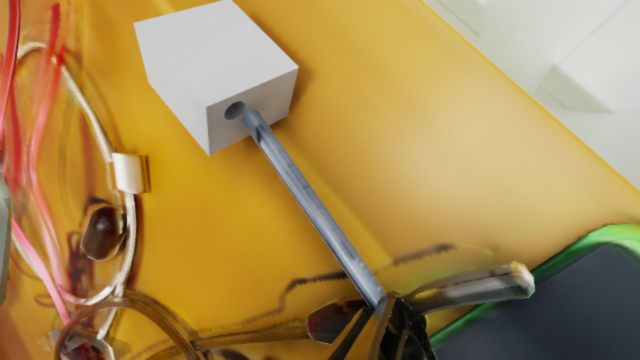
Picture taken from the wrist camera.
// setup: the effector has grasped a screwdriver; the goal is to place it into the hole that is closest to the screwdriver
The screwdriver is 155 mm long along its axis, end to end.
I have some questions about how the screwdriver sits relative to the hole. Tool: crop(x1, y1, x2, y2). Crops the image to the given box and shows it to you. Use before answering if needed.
crop(190, 70, 290, 170)
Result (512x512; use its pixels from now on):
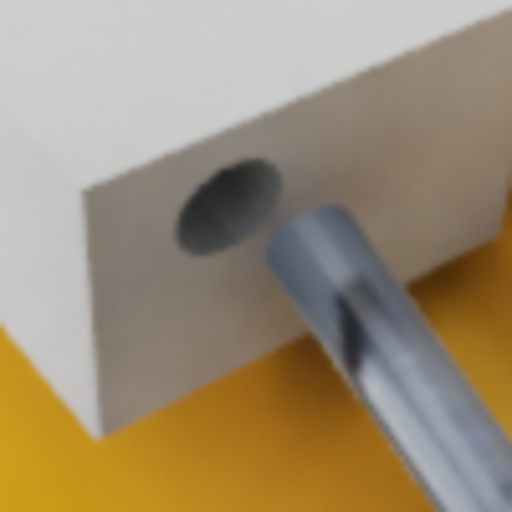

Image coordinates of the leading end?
(308, 238)

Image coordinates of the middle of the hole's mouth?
(229, 208)

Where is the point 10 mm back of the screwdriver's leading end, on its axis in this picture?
(383, 345)

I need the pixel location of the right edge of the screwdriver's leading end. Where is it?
(349, 209)

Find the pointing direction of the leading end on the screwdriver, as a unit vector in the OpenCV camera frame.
[-0.57, -0.79, 0.21]

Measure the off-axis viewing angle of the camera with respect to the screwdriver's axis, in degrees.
63°

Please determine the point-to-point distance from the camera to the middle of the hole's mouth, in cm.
12.4 cm

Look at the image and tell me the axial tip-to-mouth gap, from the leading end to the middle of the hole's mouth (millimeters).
2.3 mm

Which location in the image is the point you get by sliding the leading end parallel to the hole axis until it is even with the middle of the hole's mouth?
(289, 217)

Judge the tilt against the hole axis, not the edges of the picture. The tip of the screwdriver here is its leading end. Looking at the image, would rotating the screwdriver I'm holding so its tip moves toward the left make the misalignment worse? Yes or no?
No

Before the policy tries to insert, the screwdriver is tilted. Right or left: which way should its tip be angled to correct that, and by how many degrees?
Left, 6 degrees

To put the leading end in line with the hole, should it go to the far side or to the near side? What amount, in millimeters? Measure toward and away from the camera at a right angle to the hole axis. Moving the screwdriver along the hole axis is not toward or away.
near side, 5.9 mm

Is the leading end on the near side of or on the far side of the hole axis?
far side

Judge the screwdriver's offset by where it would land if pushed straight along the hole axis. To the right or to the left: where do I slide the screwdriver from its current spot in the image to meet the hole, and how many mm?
To the left, 2.7 mm

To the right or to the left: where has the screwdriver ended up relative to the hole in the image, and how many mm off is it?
To the right, 2.7 mm

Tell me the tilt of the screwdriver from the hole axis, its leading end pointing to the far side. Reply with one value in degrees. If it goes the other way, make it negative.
-2
